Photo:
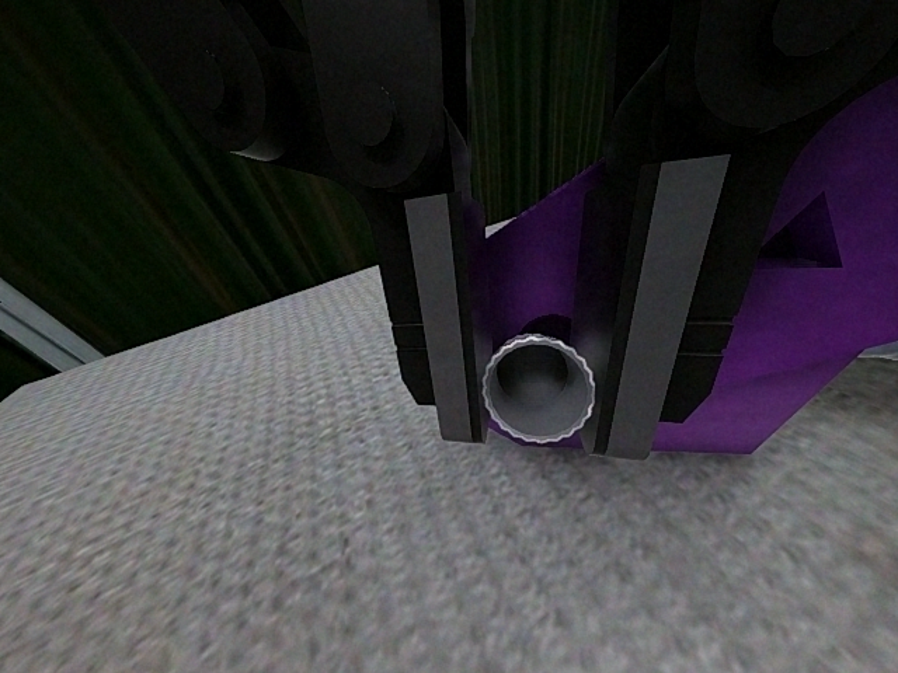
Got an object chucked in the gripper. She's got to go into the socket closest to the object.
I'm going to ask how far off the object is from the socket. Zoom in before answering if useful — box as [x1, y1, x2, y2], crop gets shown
[400, 240, 620, 460]
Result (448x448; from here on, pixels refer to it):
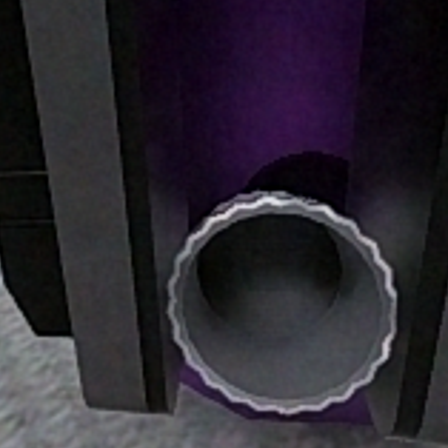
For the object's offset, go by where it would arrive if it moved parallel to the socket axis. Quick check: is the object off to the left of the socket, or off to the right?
It's off to the left.
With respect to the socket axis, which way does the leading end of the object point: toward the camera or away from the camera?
away
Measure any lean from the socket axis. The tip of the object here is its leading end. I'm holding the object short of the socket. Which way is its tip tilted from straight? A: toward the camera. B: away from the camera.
B
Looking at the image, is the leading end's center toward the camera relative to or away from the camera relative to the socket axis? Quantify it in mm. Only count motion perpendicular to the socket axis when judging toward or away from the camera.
3 mm toward
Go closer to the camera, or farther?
Farther.
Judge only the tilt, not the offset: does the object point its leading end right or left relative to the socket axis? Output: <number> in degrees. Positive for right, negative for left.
-5
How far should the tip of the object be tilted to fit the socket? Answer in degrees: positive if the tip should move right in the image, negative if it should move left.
+5°
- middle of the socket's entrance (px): (307,214)
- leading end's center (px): (265,265)
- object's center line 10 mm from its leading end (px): (272,288)
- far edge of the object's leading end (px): (271,341)
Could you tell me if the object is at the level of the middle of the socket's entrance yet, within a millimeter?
no
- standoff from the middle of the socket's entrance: 17 mm
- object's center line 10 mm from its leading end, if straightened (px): (263,331)
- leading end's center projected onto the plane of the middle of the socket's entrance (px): (268,192)
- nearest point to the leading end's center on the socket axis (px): (314,292)
